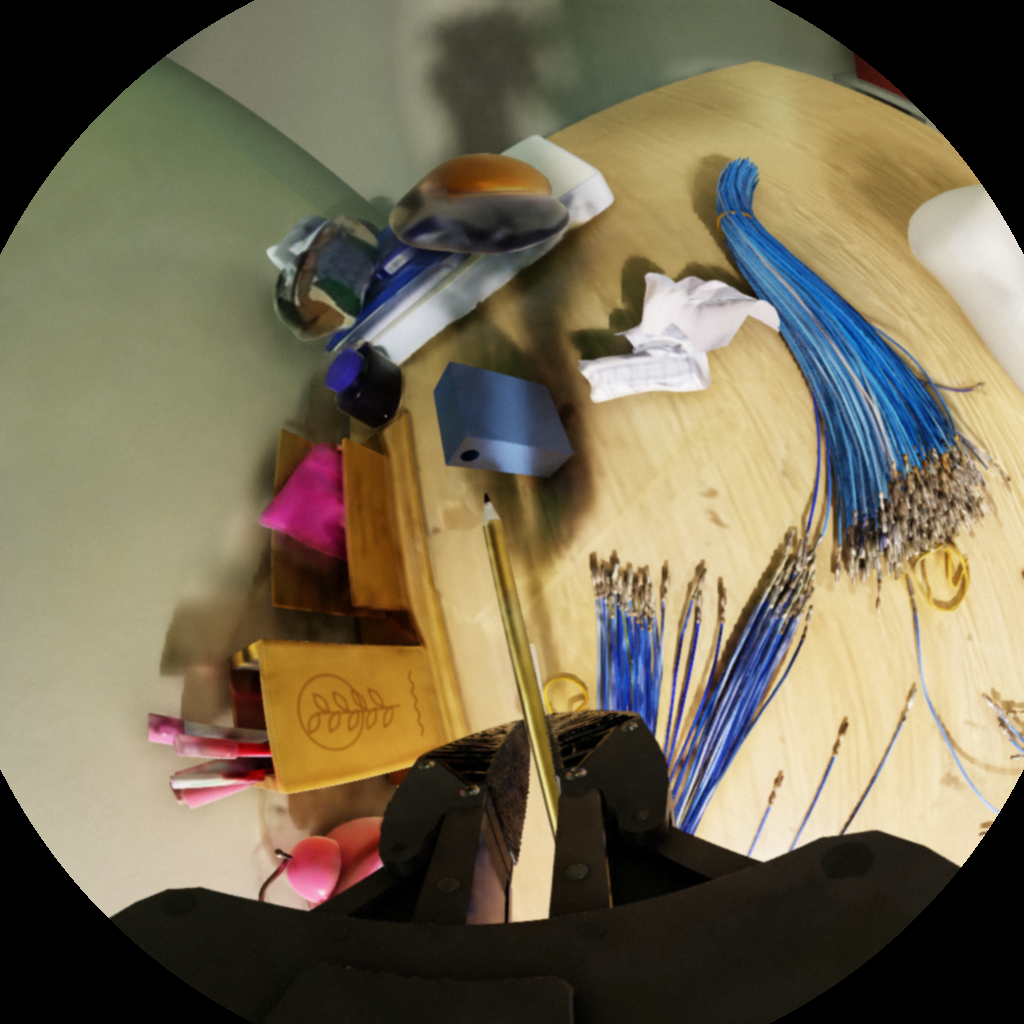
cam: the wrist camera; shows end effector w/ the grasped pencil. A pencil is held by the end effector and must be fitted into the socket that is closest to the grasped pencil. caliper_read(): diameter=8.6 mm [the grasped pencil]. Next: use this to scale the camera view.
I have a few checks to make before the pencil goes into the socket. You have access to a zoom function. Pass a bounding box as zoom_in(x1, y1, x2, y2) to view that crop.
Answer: zoom_in(370, 360, 540, 530)
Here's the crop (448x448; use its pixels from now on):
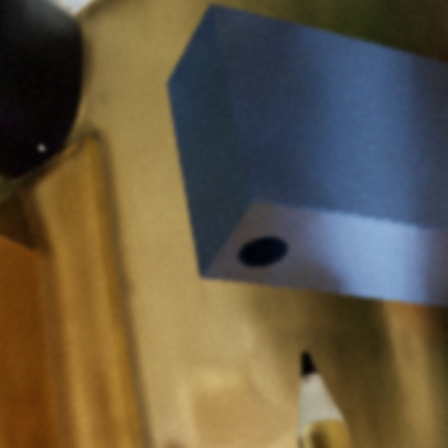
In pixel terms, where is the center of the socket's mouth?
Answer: (263, 252)
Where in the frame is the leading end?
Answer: (304, 350)
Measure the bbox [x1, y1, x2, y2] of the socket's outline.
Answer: [238, 236, 287, 267]
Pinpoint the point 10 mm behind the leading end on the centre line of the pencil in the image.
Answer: (315, 405)
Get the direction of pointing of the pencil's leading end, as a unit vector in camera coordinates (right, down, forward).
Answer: [-0.21, -0.91, 0.36]
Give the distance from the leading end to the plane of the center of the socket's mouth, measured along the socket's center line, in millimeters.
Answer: 26 mm
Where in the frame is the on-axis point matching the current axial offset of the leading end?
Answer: (290, 371)
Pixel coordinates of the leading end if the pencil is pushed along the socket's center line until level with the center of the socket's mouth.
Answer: (276, 229)
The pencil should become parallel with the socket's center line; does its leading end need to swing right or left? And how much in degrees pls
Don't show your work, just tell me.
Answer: left, 1.4°
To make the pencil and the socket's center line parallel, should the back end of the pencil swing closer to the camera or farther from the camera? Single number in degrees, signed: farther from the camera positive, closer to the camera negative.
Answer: -4.2
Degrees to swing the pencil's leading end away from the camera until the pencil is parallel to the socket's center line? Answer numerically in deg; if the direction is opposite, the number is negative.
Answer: 4.2
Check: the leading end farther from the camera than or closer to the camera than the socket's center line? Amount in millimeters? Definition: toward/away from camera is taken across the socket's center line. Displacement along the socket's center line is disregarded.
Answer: closer, 6 mm
